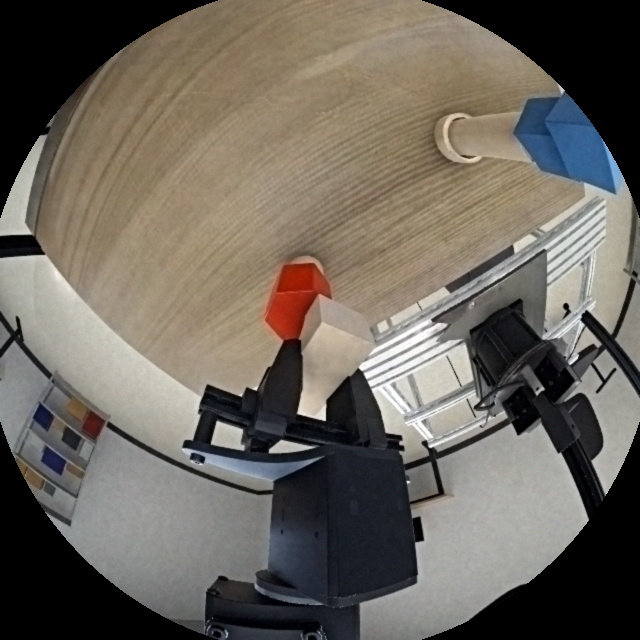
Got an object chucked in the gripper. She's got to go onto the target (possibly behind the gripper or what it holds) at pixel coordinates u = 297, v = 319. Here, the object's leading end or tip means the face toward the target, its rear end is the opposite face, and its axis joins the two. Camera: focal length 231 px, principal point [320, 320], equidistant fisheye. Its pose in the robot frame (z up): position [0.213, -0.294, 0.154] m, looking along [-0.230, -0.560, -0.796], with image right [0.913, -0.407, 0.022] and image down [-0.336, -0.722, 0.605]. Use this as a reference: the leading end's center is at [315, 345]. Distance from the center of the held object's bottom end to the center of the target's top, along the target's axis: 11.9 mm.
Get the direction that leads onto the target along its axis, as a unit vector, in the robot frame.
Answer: [0.00, 0.00, -1.00]
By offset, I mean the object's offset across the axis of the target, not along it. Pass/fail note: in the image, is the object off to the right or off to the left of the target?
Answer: Off to the right
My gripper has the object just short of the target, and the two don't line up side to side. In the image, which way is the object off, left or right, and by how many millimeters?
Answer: Right, 11 mm
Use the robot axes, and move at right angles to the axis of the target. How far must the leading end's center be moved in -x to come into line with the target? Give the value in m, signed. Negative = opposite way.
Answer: 0.005
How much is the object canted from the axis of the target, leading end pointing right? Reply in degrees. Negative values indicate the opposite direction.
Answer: -1
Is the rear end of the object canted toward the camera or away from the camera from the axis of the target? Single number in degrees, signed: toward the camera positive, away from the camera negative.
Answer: 5
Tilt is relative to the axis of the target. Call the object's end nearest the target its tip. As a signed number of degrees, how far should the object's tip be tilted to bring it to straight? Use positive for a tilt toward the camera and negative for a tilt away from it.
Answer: +5°
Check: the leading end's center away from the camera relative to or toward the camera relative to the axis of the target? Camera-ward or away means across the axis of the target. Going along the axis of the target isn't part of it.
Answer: away
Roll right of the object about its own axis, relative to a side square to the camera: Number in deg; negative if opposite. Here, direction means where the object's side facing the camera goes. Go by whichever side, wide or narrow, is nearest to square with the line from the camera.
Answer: 30
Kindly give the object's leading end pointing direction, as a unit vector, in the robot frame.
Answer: [-0.06, -0.07, -1.00]
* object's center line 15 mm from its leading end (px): [316, 361]
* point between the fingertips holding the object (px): [315, 363]
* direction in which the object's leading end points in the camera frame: [-0.05, -0.54, 0.84]
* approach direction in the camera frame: [-0.02, -0.60, 0.80]
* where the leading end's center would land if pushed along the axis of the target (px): [315, 332]
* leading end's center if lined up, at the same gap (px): [296, 331]
